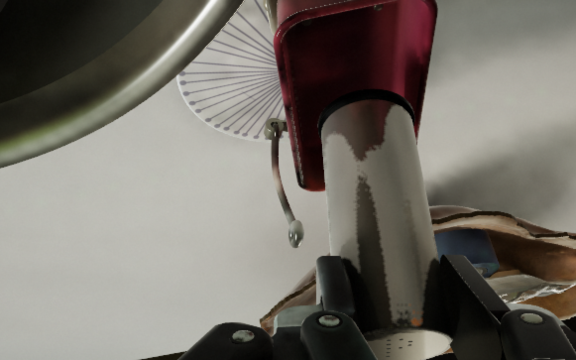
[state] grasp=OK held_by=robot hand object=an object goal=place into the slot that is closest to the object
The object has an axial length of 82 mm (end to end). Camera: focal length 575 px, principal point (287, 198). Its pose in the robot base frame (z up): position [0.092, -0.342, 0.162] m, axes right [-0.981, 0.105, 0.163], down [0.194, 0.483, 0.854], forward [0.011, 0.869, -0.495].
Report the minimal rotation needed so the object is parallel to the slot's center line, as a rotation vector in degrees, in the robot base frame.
[-4, -7, 0]
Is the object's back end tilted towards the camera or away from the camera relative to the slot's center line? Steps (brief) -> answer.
Leading end at (365, 121)
50 mm back along its center line: (382, 246)
If it were straight, that would be at (402, 247)
The difference has a component of 5.3 px towards the camera
At about 1.25 px/mm, that's 5.3 / 1.25 = 4.2 mm
Its back end leans asin(4.2 / 50) = 5° that way, so its leading end points away from the camera
Final answer: Towards
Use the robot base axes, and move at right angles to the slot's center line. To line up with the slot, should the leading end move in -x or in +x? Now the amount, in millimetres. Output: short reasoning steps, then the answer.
Move right ≈ -2.2 mm, along [-0.99, -0.17, 0.00]
Move away from the camera ≈ -0.4 mm, along [-0.17, 0.99, 0.00]
x: -2.2 × -0.99 + -0.4 × -0.17 = 2.2 mm
Final answer: +x, 2.2 mm
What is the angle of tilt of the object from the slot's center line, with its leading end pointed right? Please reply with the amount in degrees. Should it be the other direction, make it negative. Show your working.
Leading end at (365, 121)
50 mm back along its center line: (382, 246)
If it were straight, that would be at (402, 247)
The difference has a component of 18.9 px left
At about 3.27 px/mm, that's 18.9 / 3.27 = 5.8 mm
Its back end leans asin(5.8 / 50) = 7° that way, so its leading end points right
Final answer: 7
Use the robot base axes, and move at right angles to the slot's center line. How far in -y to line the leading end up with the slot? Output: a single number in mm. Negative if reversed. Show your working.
Move right ≈ -2.2 mm, along [-0.99, -0.17, 0.00]
Move away from the camera ≈ -0.4 mm, along [-0.17, 0.99, 0.00]
y: -2.2 × -0.17 + -0.4 × 0.99 = 0.0 mm
Final answer: 0.0
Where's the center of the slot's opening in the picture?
(356, 113)
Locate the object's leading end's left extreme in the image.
(318, 131)
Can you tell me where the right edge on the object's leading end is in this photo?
(413, 111)
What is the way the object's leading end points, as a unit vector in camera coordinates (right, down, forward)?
[-0.03, -0.84, 0.54]
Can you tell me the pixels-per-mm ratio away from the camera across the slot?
1.7
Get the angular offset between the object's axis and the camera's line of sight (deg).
50 deg
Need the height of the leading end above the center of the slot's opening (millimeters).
4.3 mm
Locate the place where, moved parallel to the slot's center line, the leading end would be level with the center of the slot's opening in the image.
(362, 112)
